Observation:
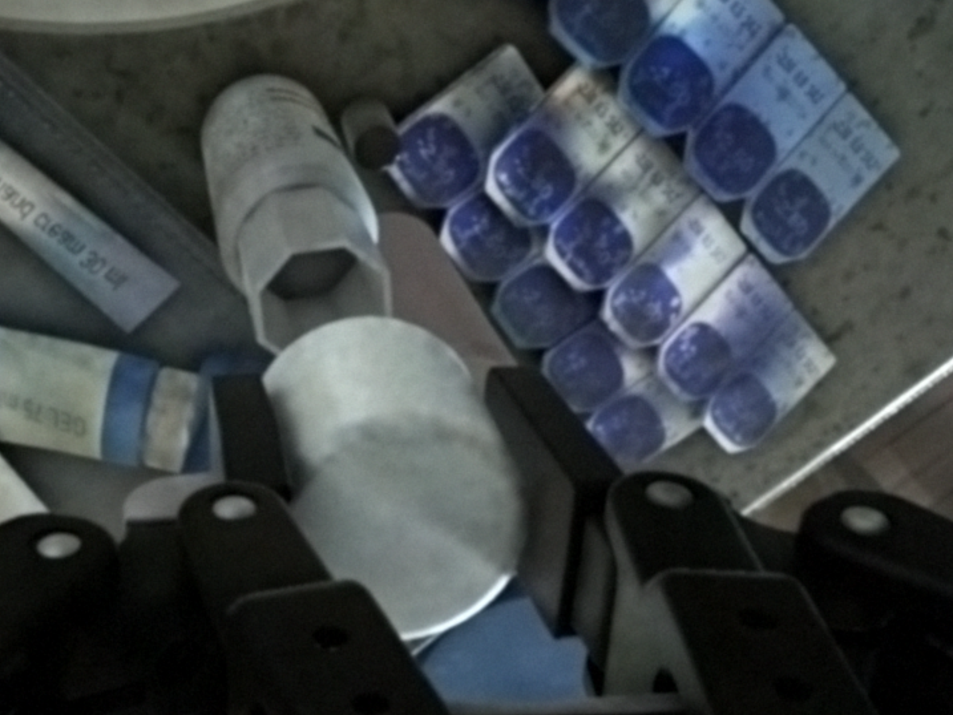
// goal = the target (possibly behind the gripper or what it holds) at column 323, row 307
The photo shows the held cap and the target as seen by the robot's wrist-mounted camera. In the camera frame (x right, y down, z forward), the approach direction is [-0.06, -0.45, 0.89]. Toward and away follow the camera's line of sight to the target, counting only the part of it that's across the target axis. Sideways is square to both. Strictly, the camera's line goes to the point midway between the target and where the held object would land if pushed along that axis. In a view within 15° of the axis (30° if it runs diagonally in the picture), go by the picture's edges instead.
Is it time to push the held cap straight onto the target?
Not yet. Tilt the held cap's rear end 4° further from the camera, pivoting on its leading end. Move the held cap 7.8 mm further from the camera. Then push it straight on.
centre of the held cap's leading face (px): (361, 418)
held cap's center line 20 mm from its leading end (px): (383, 481)
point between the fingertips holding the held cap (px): (366, 429)
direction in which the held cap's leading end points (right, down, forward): [-0.04, -0.39, 0.92]
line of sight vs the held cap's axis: 27°
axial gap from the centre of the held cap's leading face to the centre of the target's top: 57.2 mm
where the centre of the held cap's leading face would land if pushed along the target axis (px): (308, 273)
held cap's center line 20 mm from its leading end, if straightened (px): (386, 490)
